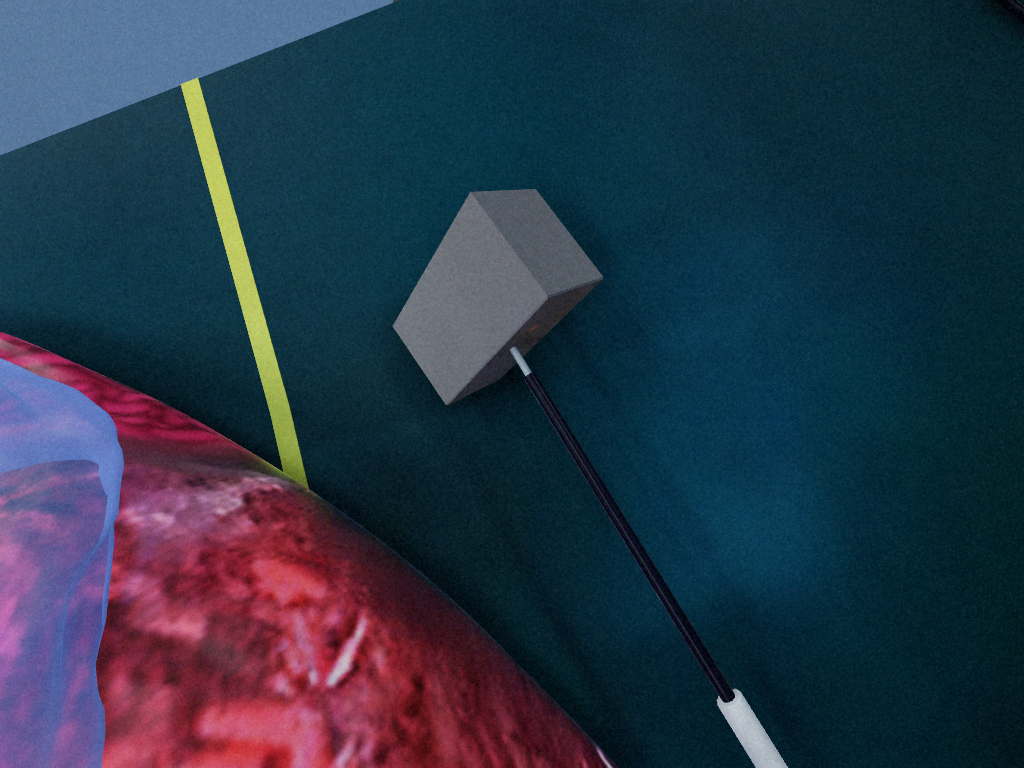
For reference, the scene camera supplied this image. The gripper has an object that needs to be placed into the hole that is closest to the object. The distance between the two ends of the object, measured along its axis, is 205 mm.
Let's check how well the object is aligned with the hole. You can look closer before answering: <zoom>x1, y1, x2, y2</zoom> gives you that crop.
<zoom>460, 310, 560, 410</zoom>
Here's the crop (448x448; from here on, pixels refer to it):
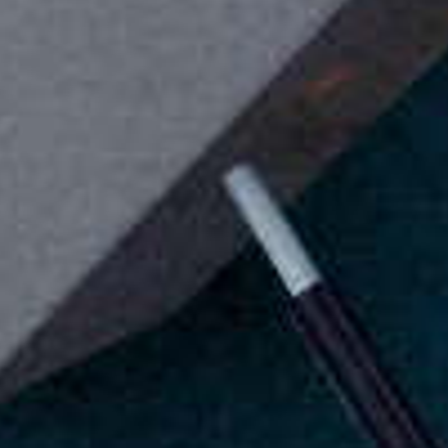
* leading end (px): (236, 171)
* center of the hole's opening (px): (318, 87)
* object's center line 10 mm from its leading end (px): (309, 290)
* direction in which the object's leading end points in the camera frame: [-0.52, -0.85, 0.13]
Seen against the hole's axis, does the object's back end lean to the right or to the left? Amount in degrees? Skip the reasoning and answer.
4° left
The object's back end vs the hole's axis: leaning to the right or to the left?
left
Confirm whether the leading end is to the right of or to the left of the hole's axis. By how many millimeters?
8.3 mm left
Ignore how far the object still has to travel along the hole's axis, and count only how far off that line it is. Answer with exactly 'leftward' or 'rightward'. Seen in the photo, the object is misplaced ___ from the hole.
leftward
